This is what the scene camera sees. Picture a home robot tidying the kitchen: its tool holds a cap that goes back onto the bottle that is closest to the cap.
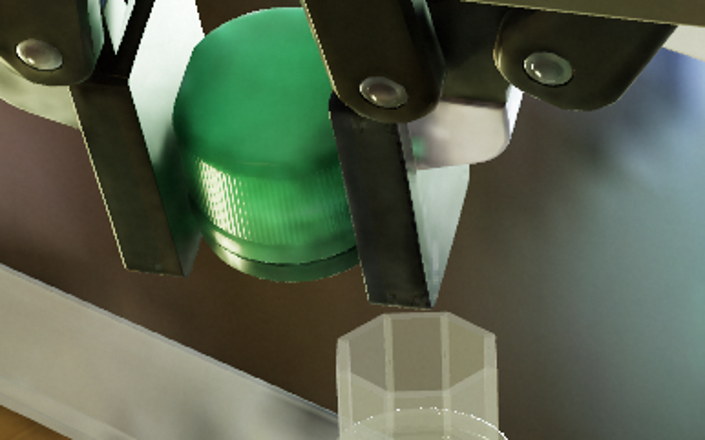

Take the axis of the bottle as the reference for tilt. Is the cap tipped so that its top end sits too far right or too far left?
left
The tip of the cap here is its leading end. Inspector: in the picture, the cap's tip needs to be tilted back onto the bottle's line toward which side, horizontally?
Left
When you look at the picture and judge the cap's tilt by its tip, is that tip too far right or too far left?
The tip is too far right.
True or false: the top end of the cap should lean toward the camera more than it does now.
False
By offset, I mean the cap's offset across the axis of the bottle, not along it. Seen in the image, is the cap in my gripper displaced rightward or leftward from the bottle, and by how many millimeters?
Leftward, 13.1 mm
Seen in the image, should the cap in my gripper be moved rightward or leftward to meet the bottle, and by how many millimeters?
Rightward, 13.1 mm
